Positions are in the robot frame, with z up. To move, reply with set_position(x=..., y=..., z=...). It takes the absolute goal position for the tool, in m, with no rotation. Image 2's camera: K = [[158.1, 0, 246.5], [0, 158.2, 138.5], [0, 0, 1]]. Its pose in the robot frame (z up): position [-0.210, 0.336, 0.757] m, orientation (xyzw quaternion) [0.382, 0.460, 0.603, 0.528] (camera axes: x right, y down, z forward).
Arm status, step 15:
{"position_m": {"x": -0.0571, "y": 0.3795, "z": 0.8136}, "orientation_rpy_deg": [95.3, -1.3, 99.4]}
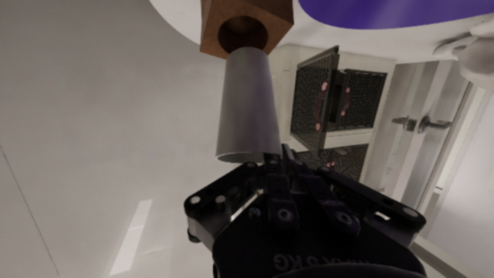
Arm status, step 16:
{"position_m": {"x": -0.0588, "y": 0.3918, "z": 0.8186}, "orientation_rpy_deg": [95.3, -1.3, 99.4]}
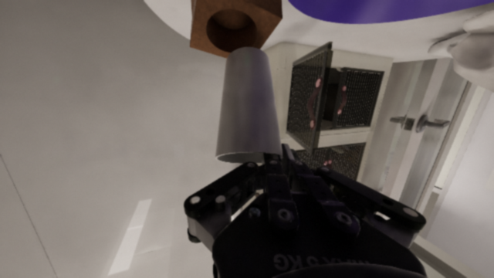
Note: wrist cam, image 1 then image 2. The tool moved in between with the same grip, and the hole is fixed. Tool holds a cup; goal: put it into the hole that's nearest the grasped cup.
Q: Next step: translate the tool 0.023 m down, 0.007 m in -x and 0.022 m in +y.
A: set_position(x=-0.0658, y=0.4138, z=0.7956)
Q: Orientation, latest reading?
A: [95.3, -1.3, 99.4]
